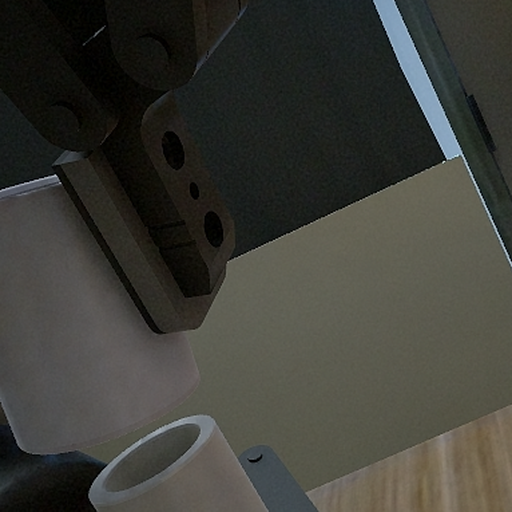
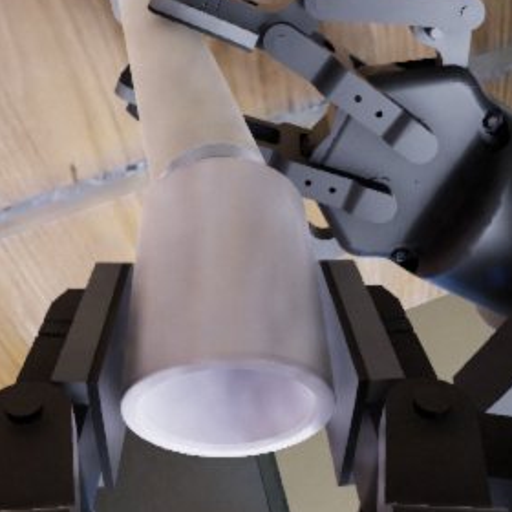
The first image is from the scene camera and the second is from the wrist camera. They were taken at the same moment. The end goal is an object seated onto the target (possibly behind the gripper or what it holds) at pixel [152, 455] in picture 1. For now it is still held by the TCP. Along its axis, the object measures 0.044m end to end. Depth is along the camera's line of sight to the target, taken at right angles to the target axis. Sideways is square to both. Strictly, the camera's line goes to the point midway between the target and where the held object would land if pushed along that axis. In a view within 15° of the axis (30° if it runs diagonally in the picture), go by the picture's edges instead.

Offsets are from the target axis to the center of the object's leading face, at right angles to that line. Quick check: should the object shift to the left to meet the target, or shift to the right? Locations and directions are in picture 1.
It should shift to the right.
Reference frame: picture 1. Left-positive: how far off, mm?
2 mm
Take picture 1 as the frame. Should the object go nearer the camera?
No
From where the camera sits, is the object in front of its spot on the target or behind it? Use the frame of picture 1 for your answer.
in front
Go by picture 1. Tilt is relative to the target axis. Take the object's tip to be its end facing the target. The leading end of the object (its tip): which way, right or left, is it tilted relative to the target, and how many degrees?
Left, 10.4°
